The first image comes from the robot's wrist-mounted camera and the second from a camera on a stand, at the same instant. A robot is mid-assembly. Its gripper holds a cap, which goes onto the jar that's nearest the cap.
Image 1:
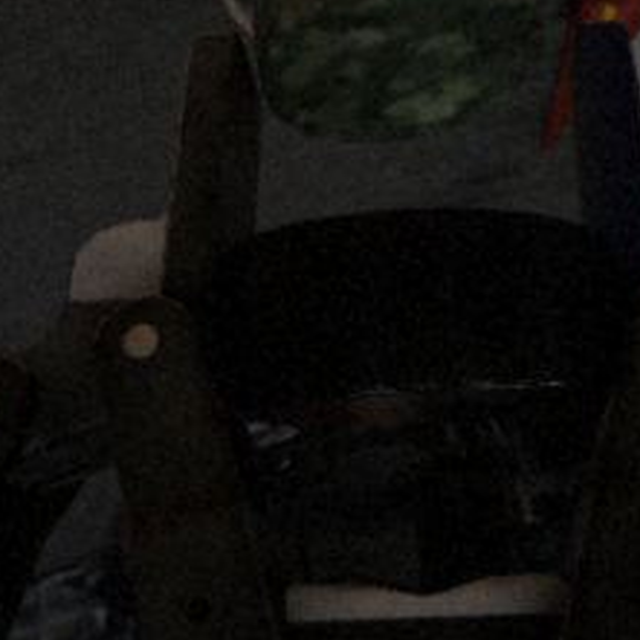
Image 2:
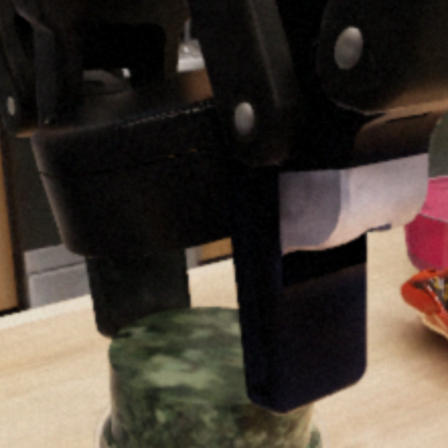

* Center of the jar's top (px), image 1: [405, 68]
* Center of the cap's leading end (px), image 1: [415, 256]
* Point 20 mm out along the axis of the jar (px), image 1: [433, 190]
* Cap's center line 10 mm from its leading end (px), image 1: [418, 333]
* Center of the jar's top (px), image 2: [212, 349]
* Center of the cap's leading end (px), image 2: [196, 204]
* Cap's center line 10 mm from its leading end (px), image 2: [183, 148]
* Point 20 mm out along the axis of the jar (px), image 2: [216, 252]
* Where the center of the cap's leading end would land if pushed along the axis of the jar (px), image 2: [193, 343]
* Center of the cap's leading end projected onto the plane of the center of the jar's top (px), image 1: [377, 80]
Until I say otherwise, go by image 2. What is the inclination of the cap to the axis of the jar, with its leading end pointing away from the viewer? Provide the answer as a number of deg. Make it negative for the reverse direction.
-1.5
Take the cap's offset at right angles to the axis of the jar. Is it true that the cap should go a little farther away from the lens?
No
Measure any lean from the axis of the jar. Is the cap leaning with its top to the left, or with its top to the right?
Top to the left
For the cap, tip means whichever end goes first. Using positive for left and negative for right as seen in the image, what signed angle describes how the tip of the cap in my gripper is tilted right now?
-14.0°
